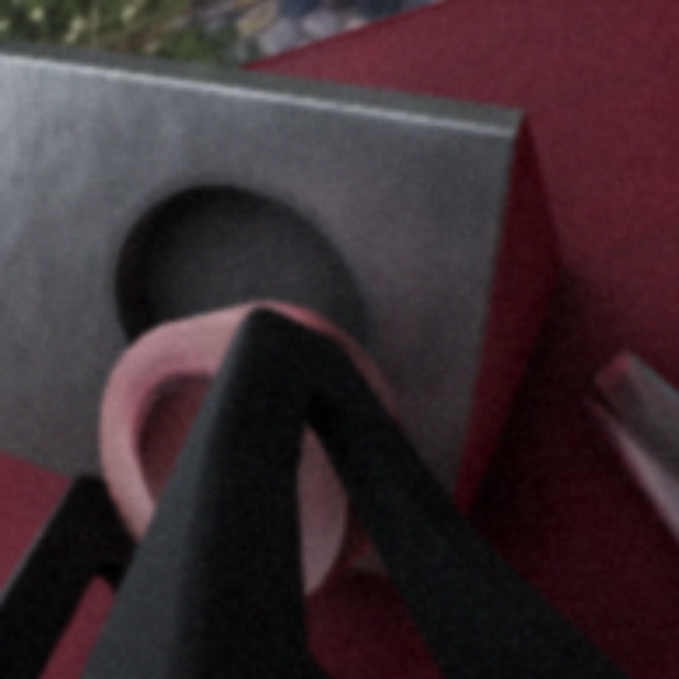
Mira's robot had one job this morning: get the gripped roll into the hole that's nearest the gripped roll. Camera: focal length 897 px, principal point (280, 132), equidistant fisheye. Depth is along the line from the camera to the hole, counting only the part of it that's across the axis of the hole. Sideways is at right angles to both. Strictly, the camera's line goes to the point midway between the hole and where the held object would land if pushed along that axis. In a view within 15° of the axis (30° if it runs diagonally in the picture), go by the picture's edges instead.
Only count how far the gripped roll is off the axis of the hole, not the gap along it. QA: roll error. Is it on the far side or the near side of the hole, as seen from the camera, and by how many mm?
Far side, 3.7 mm
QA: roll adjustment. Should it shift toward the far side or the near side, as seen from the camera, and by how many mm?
Near side, 3.7 mm
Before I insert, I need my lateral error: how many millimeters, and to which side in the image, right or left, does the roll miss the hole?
18.7 mm, right
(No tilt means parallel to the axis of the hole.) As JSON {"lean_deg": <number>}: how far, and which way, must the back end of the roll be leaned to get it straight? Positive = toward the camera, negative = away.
{"lean_deg": -3}
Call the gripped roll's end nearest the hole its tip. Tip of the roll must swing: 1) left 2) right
1
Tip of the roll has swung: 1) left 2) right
2
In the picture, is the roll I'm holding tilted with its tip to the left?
No
